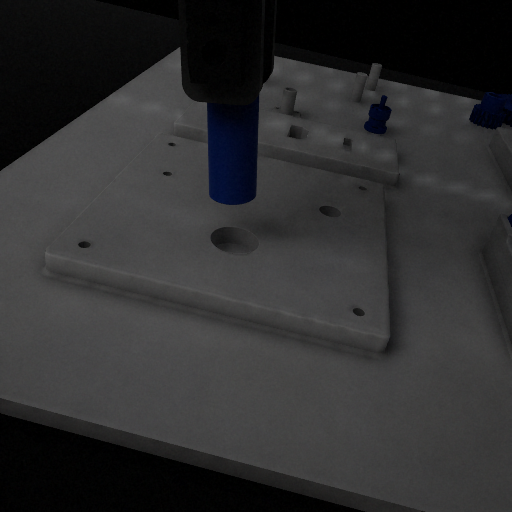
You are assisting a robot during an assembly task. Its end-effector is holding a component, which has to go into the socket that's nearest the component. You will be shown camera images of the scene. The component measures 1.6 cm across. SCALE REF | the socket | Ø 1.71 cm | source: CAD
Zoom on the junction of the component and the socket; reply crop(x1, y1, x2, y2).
crop(70, 20, 340, 290)
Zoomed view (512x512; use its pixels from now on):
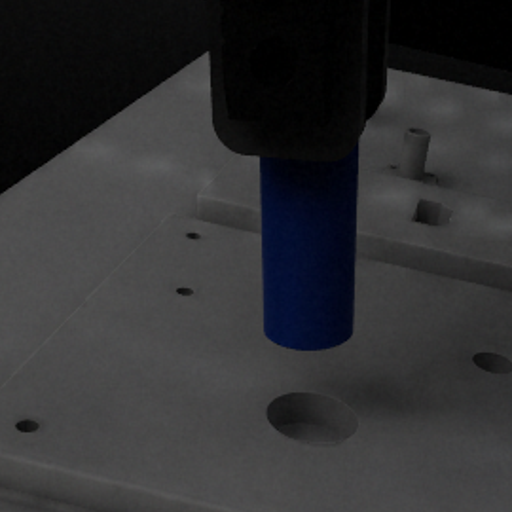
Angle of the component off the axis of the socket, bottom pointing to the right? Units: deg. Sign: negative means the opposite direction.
+8
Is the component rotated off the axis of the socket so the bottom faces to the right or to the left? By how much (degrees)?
8° right
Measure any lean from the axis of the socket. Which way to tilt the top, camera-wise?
Toward the camera.
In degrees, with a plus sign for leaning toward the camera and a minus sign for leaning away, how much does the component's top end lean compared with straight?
-2°
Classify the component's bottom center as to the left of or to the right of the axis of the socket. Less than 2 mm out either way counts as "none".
Left
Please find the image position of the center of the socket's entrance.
(312,416)
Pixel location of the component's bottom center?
(308,332)
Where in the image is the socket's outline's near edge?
(309,442)
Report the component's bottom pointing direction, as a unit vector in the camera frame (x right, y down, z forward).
[-0.03, 0.85, 0.53]
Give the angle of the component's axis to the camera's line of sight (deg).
65
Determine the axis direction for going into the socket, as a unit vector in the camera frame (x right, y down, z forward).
[-0.16, 0.81, 0.56]
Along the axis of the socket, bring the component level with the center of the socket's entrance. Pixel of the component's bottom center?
(296,411)
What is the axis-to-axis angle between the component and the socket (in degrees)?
8
